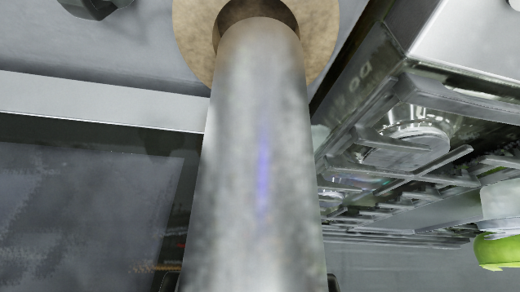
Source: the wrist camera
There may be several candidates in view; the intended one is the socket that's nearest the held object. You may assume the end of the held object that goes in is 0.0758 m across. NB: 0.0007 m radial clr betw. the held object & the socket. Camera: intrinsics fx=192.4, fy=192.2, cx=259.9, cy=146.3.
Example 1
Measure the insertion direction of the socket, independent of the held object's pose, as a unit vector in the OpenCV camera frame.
[0.00, -0.83, 0.56]
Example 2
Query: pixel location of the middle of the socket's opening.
(256, 45)
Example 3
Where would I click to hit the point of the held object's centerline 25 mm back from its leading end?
(259, 80)
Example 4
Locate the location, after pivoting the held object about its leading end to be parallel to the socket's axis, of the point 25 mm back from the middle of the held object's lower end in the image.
(260, 76)
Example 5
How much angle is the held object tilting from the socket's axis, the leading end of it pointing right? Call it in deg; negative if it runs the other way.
1
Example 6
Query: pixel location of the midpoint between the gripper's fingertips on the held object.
(252, 261)
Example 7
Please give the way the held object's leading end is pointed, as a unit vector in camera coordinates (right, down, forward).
[0.02, -0.90, 0.43]
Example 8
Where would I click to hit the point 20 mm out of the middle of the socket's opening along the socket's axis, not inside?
(255, 58)
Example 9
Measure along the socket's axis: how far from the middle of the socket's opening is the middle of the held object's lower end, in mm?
7.2 mm
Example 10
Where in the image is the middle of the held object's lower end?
(260, 59)
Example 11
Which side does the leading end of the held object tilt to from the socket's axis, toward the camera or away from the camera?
Toward
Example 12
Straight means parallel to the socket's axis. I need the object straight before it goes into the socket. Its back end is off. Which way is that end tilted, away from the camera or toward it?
Away from the camera.
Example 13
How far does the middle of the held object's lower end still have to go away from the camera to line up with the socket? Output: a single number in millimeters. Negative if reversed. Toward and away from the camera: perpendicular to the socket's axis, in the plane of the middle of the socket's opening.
-7.9
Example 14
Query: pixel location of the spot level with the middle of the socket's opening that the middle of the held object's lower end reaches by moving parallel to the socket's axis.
(260, 54)
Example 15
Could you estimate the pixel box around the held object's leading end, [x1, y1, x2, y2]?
[218, 15, 302, 88]
